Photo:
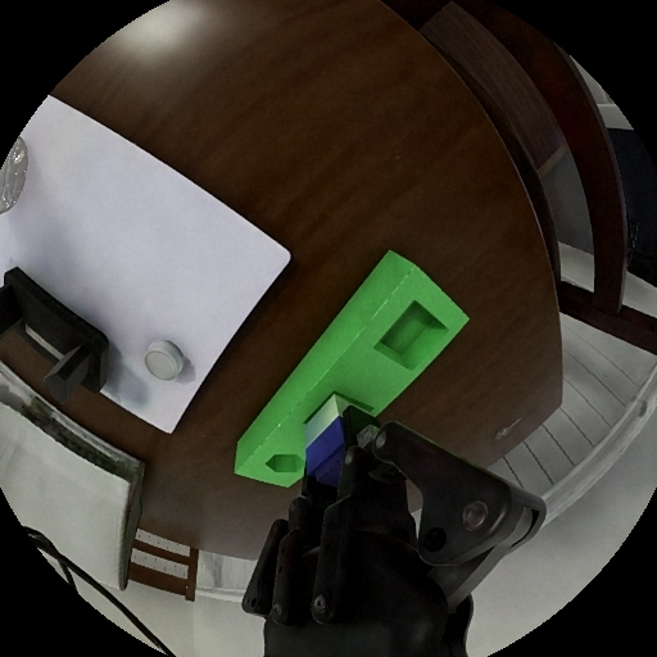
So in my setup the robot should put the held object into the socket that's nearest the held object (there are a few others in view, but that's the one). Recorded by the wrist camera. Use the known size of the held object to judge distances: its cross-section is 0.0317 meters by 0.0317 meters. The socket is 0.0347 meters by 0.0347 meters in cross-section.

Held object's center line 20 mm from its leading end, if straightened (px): (344, 445)
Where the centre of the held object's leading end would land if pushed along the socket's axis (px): (337, 414)
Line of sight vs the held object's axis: 43 degrees
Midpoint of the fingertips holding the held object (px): (341, 434)
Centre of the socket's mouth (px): (338, 416)
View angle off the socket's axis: 50 degrees
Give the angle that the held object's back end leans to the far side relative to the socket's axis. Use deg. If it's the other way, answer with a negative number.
-8
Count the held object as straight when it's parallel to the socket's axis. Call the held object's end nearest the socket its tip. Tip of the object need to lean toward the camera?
Yes
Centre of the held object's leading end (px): (338, 420)
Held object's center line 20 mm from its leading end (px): (343, 442)
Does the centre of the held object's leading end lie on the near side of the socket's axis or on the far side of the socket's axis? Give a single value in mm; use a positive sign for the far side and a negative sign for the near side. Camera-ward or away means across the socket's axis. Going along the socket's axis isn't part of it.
-2
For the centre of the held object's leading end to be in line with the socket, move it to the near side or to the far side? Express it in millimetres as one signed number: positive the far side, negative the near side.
2
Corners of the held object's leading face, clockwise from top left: (334, 393), (373, 413), (342, 443), (304, 426)
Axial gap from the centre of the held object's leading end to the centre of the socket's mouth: 5 mm
